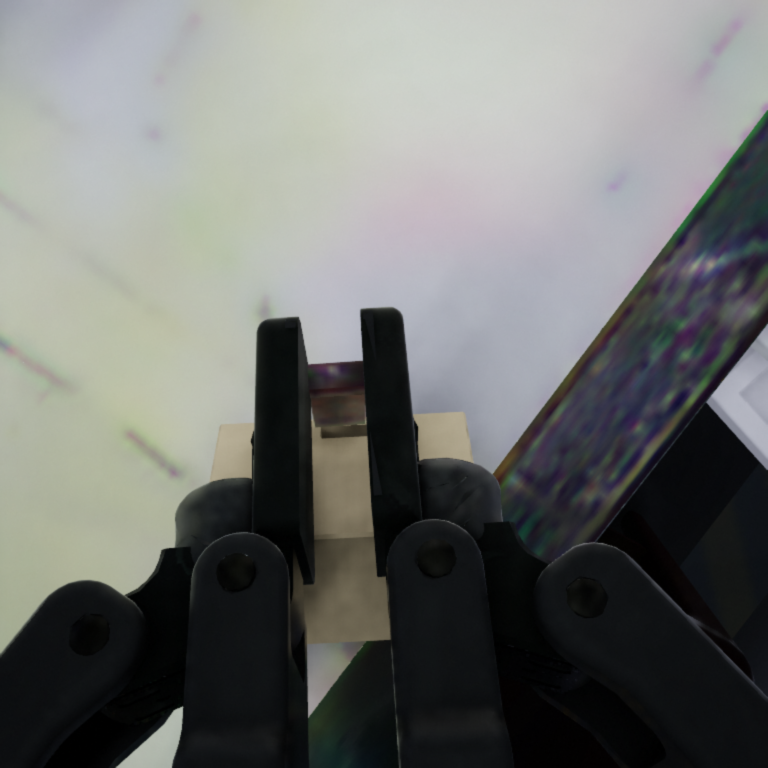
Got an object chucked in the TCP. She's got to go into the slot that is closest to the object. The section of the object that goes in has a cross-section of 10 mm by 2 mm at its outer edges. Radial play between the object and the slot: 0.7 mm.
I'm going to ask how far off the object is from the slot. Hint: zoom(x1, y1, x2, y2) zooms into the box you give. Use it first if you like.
zoom(250, 320, 450, 520)
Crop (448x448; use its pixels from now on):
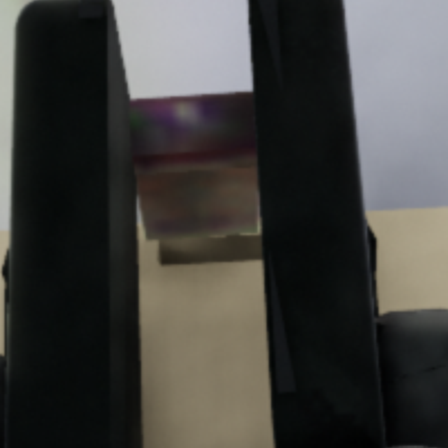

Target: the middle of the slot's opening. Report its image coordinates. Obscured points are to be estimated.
(222, 249)

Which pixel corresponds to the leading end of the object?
(201, 228)

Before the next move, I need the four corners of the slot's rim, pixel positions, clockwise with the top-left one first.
(158, 239), (286, 233), (287, 258), (157, 265)

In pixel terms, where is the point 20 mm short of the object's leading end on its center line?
(192, 117)

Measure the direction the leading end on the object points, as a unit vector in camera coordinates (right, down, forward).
[-0.01, 0.47, 0.88]

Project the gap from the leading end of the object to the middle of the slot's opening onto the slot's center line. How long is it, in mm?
4 mm

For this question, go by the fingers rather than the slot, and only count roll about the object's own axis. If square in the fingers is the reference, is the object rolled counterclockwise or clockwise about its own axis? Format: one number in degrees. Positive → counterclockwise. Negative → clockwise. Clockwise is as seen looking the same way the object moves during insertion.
1

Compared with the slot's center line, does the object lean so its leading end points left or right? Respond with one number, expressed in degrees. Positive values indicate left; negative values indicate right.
0

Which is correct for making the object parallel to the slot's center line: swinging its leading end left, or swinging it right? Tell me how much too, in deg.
0 degrees

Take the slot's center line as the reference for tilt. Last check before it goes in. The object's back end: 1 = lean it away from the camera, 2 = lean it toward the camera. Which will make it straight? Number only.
1

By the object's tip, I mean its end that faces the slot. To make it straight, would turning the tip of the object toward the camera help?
Yes

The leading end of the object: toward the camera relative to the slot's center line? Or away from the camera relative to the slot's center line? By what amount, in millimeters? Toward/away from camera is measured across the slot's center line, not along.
toward, 2 mm

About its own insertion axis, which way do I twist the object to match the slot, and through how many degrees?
Clockwise, through 3 degrees.

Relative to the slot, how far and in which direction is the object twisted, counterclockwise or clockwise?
It's twisted 3° counterclockwise.
